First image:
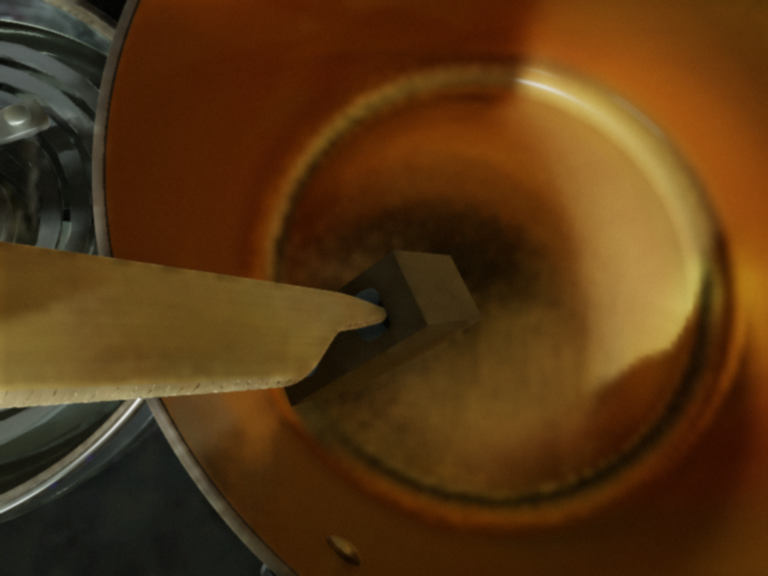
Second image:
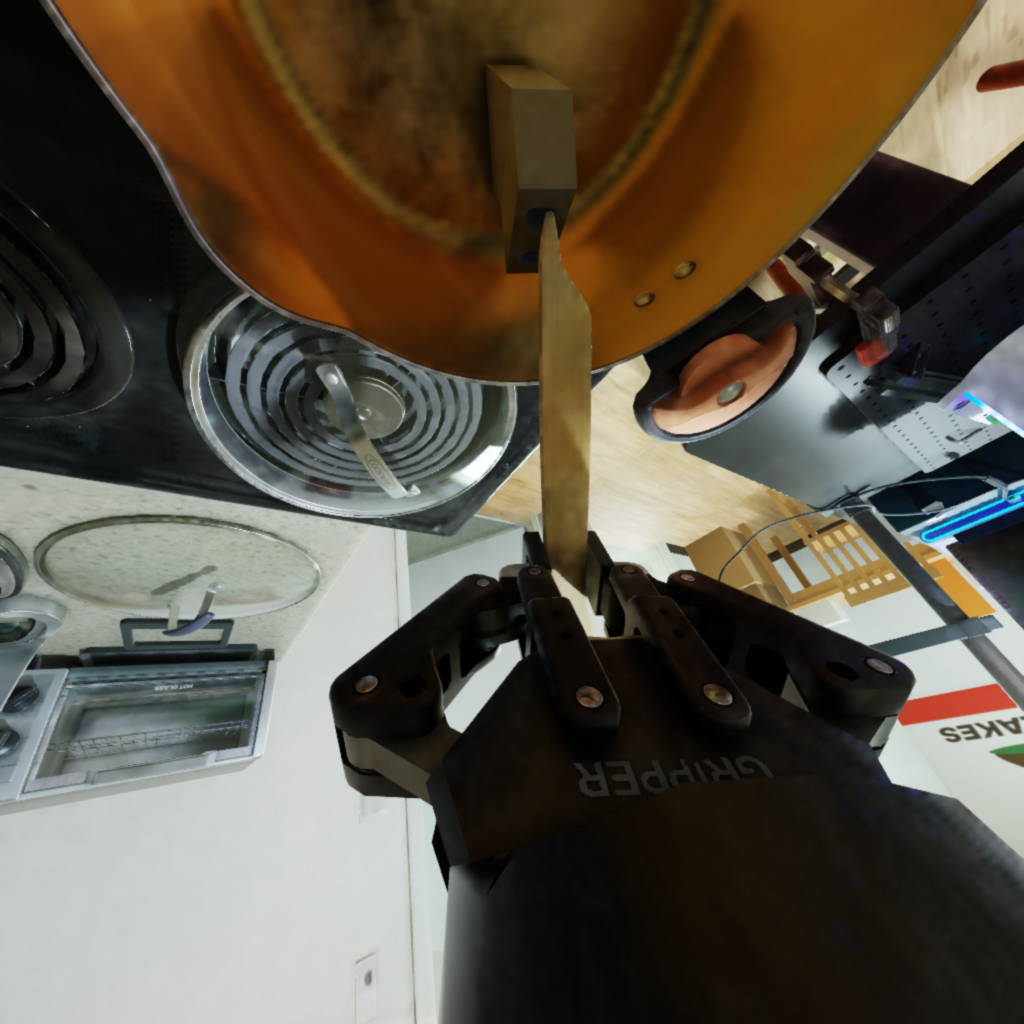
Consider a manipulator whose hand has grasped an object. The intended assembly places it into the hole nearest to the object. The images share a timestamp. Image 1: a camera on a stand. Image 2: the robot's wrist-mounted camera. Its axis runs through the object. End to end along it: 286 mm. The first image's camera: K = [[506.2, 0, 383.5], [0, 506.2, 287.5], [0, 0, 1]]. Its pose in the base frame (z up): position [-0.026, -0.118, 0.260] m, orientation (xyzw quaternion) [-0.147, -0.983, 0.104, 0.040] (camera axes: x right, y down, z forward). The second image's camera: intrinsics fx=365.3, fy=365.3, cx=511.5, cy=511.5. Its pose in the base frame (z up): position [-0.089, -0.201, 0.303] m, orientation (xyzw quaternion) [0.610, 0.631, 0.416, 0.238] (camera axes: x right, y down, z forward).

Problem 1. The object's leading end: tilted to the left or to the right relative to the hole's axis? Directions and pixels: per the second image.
Right
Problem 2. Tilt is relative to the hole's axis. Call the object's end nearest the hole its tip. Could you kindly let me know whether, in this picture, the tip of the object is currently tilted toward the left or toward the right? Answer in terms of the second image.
The tip is tilted toward the right.
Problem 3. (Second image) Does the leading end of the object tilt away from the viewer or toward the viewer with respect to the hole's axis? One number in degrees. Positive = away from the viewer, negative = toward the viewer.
5
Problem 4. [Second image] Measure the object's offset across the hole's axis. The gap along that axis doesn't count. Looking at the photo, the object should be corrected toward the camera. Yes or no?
No
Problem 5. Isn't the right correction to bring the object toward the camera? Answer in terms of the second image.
No
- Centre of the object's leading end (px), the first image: (380, 316)
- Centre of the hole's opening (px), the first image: (368, 314)
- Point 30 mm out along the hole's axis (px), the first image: (294, 321)
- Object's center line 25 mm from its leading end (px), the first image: (322, 311)
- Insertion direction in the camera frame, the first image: [0.56, -0.01, 0.83]
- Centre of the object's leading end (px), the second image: (549, 214)
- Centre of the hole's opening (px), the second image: (541, 218)
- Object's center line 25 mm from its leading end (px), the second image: (549, 274)
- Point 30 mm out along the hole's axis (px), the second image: (545, 290)
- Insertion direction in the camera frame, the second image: [-0.07, -0.99, -0.09]
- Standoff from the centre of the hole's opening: 1 mm
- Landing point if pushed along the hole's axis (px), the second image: (549, 211)
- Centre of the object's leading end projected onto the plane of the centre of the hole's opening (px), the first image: (382, 315)
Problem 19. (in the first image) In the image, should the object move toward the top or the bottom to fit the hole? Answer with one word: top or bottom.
top
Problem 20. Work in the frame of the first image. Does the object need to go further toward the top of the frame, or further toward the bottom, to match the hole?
Further toward the top
